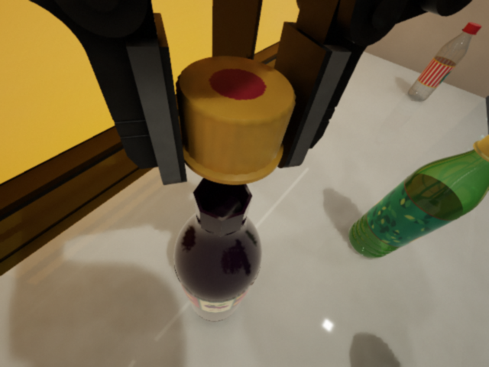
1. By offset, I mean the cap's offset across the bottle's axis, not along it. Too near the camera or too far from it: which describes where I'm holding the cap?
Too near the camera.
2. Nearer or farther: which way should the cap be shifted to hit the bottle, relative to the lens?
Farther
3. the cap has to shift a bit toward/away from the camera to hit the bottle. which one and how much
away, 2.2 mm
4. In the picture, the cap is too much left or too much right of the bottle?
Too much right
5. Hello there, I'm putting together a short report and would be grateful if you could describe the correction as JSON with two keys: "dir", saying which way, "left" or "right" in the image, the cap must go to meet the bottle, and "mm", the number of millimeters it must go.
{"dir": "left", "mm": 1.2}
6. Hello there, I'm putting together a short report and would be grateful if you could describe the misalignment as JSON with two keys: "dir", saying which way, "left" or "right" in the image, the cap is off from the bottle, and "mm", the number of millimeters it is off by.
{"dir": "right", "mm": 1.2}
